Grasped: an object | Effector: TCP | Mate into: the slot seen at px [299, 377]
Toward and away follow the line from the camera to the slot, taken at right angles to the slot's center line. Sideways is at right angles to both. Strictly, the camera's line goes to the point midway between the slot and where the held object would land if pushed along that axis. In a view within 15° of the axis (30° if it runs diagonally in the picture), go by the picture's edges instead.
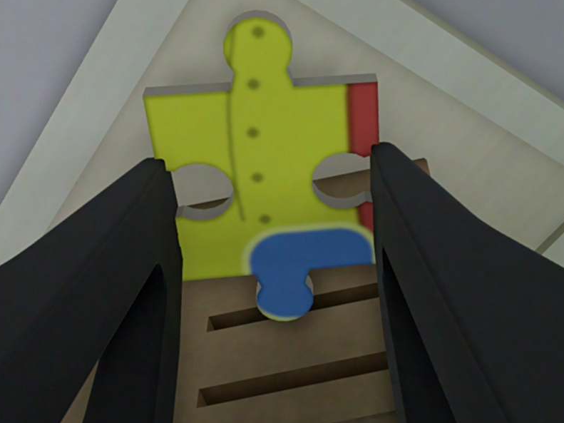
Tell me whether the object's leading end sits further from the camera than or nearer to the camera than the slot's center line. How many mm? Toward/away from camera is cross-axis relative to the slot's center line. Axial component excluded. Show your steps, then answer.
Leading end at (287, 315), slot at (299, 377)
Gap along the axis ≈ 3.0 mm
Pushed straight in, it lands at (292, 328)
Its miss has a component of 48.2 px further from the camera
Scale that way ≈ 4.94 px/mm
Offset = 48.2 / 4.94 = 9.8 mm
Final answer: further, 9.8 mm

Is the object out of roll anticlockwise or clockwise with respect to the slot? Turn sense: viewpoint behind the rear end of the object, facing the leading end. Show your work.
Across its leading end, its midline runs from (266, 317) to (308, 313)
Matched to the slot, that would run from (266, 316) to (308, 313)
So it's rolled about 2° anticlockwise
Final answer: anticlockwise

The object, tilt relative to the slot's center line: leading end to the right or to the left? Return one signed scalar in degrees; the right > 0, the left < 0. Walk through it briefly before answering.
Leading end at (287, 315)
30 mm back along its center line: (268, 141)
If it were straight, that would be at (229, 153)
The difference has a component of 41.0 px to the right
At about 7.82 px/mm, that's 41.0 / 7.82 = 5.2 mm
Its rear end leans asin(5.2 / 30) = 10° that way, so its leading end points to the left
Final answer: -10

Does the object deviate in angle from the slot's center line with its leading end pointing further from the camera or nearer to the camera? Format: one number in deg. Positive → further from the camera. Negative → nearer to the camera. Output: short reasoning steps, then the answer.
If it were straight, the object would be seen about 47° from end-on
It's seen about 49° from end-on
Its rear end leans 49 - 47 = 2° further from the camera, so its leading end points nearer to the camera
Final answer: -2

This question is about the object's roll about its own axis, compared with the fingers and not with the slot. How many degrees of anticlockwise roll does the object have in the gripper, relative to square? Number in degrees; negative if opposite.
0
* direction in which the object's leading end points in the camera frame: [0.01, 0.86, 0.51]
